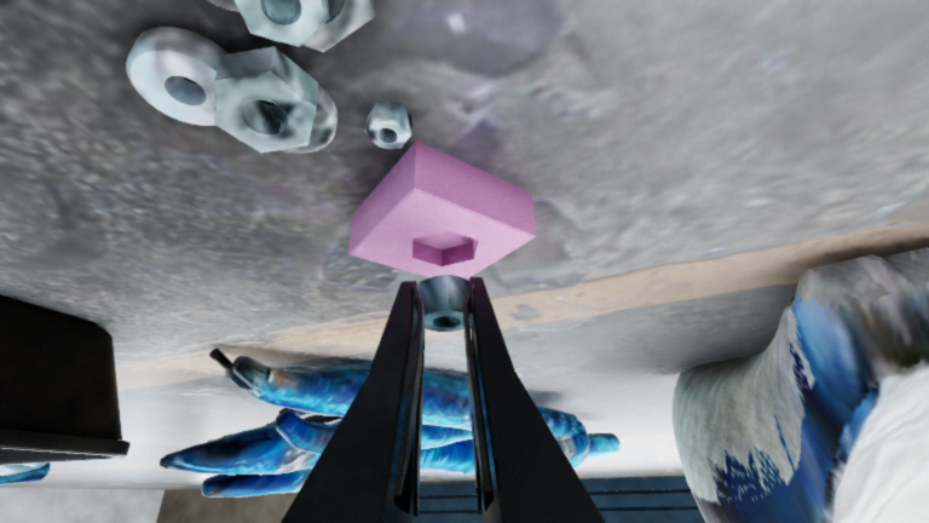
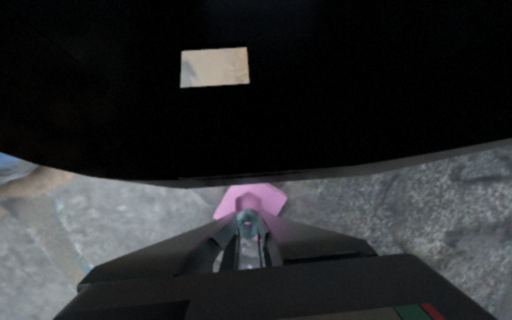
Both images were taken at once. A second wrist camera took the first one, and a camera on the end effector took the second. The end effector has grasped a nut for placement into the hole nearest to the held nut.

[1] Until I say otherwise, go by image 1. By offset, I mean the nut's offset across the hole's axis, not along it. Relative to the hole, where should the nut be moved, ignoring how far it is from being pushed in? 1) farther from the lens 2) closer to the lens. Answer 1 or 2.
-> 1
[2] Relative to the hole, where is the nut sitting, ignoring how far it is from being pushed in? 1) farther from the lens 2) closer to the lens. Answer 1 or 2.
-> 2
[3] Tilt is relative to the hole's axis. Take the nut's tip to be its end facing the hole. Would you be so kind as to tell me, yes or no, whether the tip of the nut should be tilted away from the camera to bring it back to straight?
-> No
